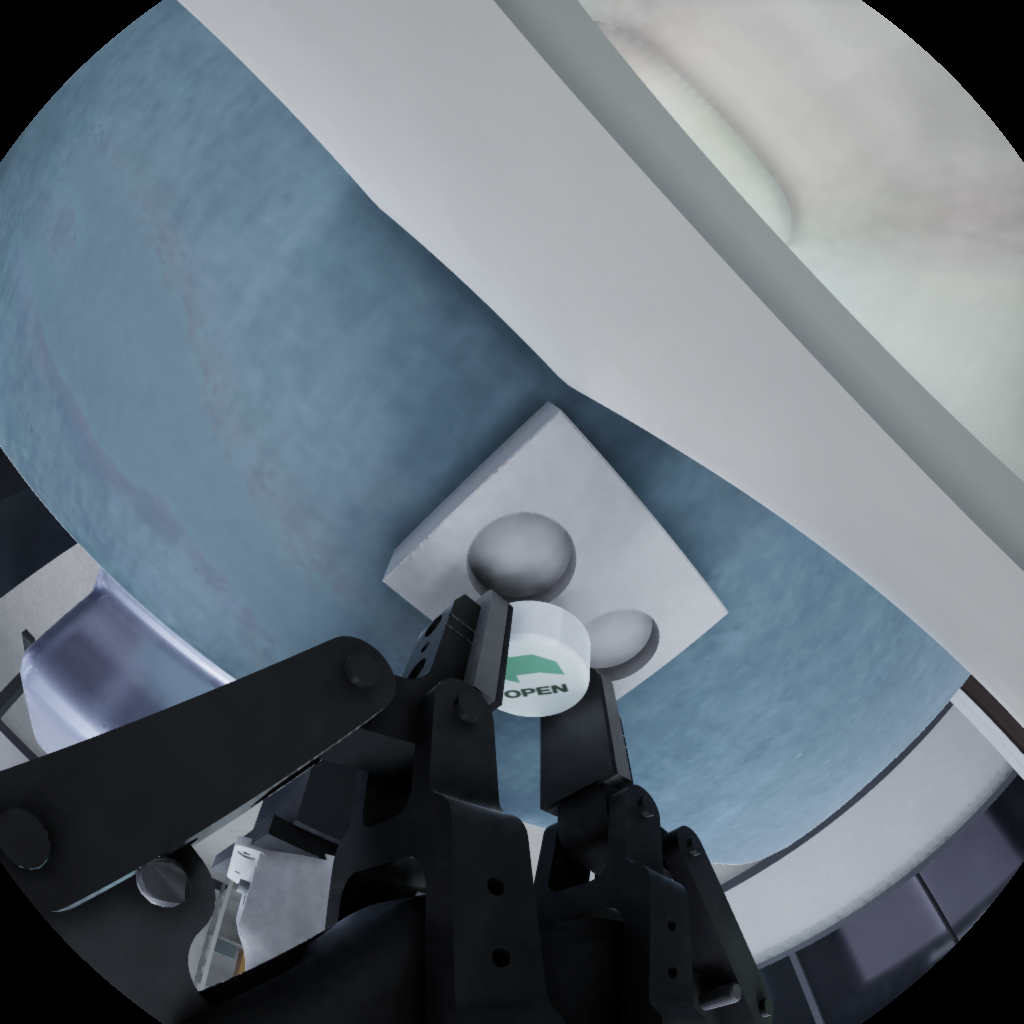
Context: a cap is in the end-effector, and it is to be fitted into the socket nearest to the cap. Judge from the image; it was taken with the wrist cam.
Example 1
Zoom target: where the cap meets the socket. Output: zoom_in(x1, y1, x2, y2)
zoom_in(330, 410, 630, 710)
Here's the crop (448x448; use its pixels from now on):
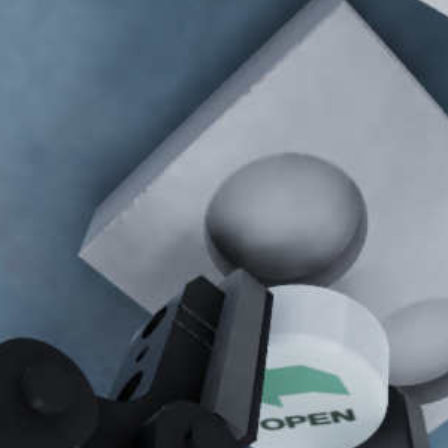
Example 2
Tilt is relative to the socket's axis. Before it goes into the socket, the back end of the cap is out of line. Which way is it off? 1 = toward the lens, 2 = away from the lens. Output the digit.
2
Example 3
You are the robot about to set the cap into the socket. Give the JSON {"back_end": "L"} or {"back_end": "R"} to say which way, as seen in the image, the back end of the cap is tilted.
{"back_end": "L"}
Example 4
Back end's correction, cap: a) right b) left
a
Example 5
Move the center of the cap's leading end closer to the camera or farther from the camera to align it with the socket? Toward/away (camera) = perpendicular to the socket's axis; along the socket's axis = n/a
Closer
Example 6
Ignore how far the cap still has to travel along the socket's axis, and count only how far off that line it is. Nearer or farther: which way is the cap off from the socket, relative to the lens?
Farther
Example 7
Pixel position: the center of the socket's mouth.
[286, 230]
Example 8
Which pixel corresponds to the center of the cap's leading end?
[302, 351]
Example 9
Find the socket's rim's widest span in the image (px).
165 px
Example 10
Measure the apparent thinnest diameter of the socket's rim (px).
145 px
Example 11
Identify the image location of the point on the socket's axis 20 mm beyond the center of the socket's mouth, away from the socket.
[296, 279]
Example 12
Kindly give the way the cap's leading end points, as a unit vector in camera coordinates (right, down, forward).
[0.14, -0.42, 0.90]
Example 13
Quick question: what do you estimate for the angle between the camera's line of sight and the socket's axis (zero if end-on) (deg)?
28°
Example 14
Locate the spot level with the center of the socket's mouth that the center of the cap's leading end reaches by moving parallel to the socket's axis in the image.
[289, 277]
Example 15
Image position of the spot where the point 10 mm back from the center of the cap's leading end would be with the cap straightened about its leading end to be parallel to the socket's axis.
[309, 386]
